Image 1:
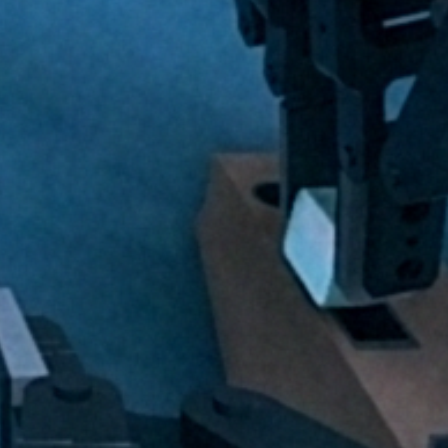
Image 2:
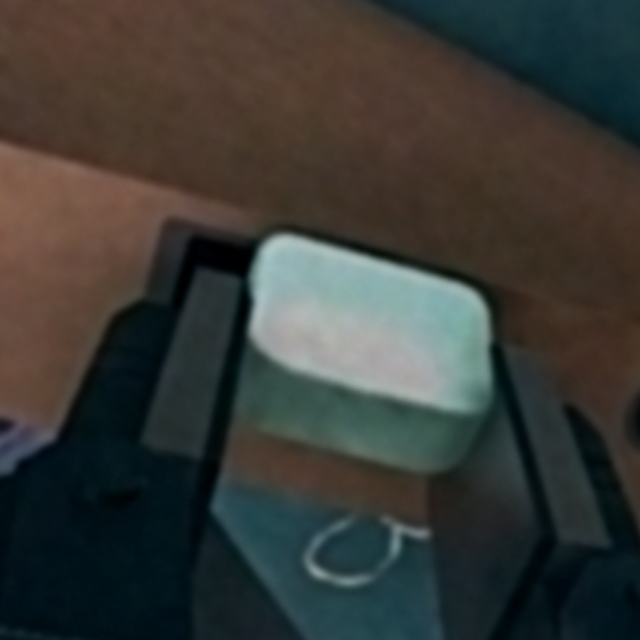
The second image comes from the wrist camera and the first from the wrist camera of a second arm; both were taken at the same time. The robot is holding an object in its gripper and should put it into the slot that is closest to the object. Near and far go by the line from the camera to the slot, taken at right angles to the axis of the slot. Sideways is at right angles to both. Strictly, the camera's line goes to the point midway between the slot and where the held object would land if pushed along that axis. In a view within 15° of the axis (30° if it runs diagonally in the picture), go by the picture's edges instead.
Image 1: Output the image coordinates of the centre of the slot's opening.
x=355, y=301

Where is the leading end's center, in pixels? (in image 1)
x=318, y=277

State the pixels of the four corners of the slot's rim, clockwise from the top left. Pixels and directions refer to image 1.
x=305, y=267, x=355, y=266, x=410, y=339, x=354, y=341

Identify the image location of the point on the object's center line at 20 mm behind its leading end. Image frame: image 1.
x=335, y=214

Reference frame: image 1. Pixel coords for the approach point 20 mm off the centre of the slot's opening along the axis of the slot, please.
x=373, y=236

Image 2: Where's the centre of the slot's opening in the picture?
x=300, y=312

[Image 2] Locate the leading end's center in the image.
x=365, y=292

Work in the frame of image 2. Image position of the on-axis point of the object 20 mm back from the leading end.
x=357, y=408

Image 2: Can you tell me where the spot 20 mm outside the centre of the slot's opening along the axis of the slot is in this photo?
x=288, y=426

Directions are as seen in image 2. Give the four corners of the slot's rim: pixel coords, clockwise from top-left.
x=190, y=232, x=440, y=302, x=401, y=384, x=165, y=320

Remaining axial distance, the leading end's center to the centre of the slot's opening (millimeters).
4 mm

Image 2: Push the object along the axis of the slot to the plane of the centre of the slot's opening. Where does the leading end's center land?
x=366, y=274

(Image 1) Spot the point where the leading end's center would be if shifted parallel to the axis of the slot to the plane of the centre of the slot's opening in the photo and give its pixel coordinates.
x=316, y=289

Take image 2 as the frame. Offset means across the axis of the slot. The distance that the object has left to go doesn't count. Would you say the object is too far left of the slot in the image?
No

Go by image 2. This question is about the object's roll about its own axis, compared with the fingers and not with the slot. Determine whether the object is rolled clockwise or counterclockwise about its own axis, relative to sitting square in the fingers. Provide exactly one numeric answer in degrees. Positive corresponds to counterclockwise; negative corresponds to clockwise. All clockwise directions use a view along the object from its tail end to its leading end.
-1

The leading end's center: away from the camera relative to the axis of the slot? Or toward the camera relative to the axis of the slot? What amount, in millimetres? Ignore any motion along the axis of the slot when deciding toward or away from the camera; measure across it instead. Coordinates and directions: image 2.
toward, 6 mm

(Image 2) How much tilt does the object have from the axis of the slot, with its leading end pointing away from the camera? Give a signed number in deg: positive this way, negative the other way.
1

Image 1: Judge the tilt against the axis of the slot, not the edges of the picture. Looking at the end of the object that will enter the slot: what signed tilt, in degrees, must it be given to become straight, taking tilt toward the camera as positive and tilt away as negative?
2°
